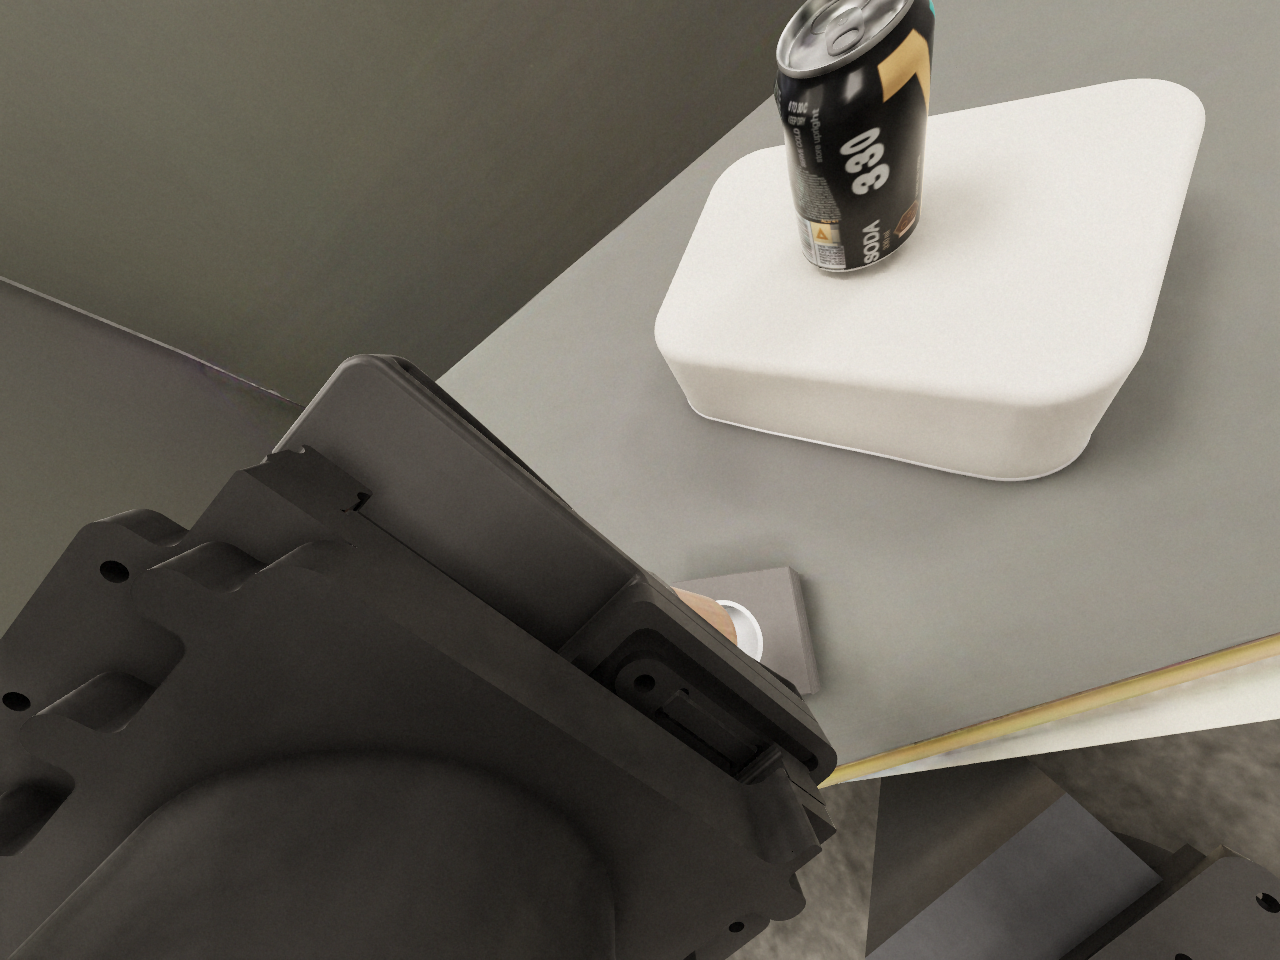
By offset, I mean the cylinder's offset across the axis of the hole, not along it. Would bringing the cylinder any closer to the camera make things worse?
Yes

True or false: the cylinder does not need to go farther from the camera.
False

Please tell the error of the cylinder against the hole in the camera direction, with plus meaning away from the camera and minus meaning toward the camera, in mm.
-14 mm
